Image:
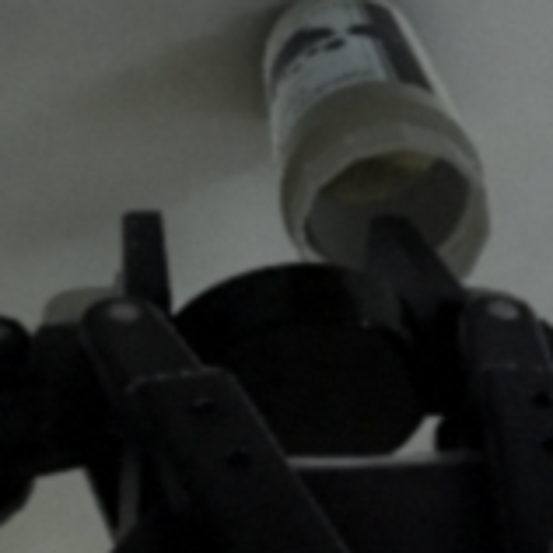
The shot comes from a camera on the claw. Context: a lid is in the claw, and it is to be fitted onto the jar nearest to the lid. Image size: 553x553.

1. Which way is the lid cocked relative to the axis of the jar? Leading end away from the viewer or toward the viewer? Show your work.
If it were straight, the lid would be seen about 41° from end-on
It's seen about 50° from end-on
Its rear end leans 50 - 41 = 9° away from the viewer, so its leading end points toward the viewer
So: toward

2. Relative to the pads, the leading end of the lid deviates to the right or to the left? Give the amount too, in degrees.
0°

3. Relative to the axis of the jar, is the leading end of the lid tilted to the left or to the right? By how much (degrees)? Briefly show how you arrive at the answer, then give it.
Leading end at (287, 360)
10 mm back along its center line: (295, 408)
If it were straight, that would be at (290, 402)
The difference has a component of 3.3 px to the right
At about 6.39 px/mm, that's 3.3 / 6.39 = 0.5 mm
Its rear end leans asin(0.5 / 10) = 3° that way, so its leading end points to the left
So: left, 3°
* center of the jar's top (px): (393, 233)
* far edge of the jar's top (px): (404, 312)
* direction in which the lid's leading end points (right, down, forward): [0.01, -0.63, 0.78]
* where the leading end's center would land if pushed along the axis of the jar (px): (277, 253)
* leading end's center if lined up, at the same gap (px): (423, 338)
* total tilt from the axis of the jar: 10°
